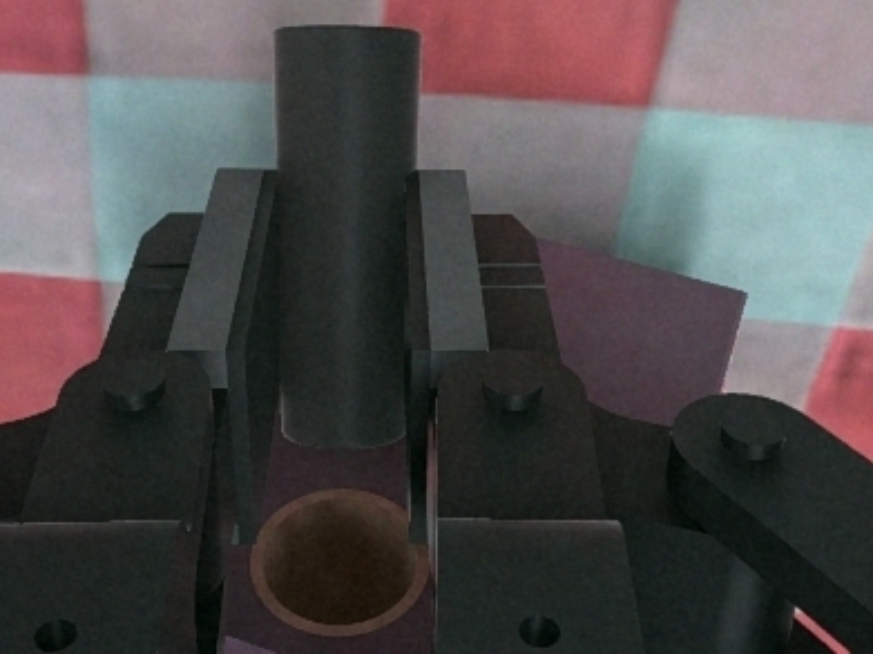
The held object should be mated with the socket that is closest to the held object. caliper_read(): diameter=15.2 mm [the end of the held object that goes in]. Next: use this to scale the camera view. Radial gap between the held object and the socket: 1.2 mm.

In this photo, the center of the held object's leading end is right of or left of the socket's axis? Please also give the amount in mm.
0.5 mm right
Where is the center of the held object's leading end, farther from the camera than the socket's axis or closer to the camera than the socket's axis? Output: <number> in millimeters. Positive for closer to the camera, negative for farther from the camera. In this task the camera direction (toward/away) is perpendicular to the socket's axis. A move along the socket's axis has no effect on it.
-6.1
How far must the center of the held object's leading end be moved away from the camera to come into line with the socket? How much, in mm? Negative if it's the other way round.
-6.1
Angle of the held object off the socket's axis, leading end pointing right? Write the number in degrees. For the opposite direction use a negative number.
-0.6
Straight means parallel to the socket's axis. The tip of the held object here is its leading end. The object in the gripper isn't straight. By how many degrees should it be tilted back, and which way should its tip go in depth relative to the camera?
34.0°, tip away from the camera
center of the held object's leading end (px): [344, 435]
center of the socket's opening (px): [340, 558]
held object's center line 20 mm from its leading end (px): [346, 256]
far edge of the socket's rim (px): [340, 498]
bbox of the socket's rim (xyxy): [262, 498, 417, 625]
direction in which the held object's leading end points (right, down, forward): [-0.01, 1.00, 0.08]
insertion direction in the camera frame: [-0.04, 0.78, 0.62]
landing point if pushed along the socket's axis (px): [344, 516]
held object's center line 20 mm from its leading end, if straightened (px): [344, 301]
